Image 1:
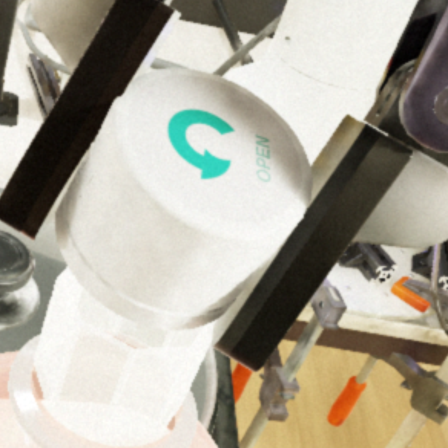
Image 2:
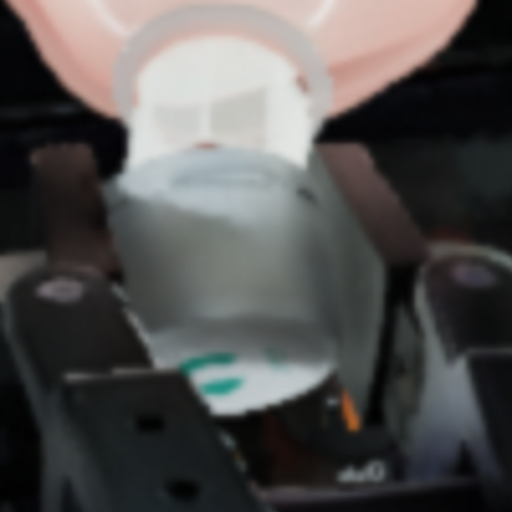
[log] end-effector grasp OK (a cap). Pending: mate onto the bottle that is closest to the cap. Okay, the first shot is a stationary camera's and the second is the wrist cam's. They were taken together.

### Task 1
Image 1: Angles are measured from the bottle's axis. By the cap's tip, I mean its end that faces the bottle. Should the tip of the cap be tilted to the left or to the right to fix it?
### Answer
The tip should be tilted to the right.

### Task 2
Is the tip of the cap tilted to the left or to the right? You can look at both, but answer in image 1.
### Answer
The tip is tilted to the left.

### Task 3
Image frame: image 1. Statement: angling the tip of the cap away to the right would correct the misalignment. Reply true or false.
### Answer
true

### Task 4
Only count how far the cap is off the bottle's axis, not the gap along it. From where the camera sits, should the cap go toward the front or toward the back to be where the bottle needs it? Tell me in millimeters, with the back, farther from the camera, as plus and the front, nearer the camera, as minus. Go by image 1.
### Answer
-5.4 mm

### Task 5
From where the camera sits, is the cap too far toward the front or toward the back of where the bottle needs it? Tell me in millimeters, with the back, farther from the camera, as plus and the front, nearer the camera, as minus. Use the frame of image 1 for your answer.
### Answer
+5.4 mm

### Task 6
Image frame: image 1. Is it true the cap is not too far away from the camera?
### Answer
No

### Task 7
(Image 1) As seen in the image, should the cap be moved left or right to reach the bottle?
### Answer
Right

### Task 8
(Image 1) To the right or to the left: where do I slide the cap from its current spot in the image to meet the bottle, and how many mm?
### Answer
To the right, 1.2 mm

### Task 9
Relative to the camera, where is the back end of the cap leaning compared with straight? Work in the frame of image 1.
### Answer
Toward the camera

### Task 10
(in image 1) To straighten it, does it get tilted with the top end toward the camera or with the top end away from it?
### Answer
Top away

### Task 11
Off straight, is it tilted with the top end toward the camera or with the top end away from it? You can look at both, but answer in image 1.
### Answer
Top toward
